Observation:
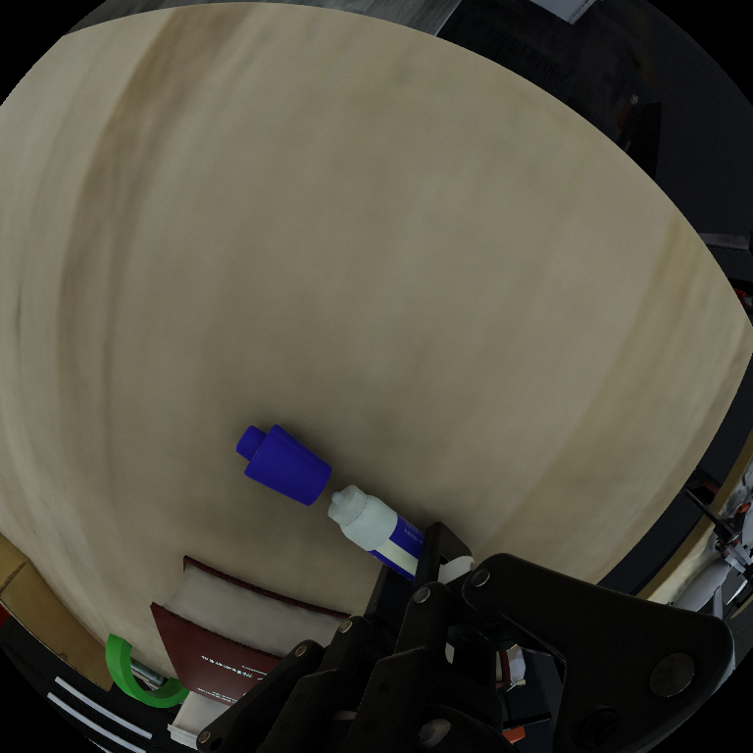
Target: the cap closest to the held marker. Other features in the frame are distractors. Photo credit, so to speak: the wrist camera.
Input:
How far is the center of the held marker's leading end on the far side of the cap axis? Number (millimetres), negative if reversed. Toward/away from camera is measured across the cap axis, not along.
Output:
0.2
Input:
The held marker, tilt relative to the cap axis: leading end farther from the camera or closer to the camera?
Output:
Closer
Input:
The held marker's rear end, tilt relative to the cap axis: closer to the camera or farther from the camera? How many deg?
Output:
Farther, 3.8°
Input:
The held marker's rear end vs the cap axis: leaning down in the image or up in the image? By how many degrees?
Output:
Down, 9.2°
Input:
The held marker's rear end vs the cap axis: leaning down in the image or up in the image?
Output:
Down
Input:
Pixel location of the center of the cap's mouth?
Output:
(319, 485)
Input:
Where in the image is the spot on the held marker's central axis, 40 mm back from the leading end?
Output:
(414, 555)
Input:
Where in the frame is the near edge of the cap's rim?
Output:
(323, 488)
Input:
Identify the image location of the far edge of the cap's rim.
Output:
(315, 483)
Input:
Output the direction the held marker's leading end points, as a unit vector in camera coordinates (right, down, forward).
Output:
[-0.69, -0.70, -0.18]
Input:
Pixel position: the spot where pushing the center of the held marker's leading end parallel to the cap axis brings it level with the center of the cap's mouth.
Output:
(318, 485)
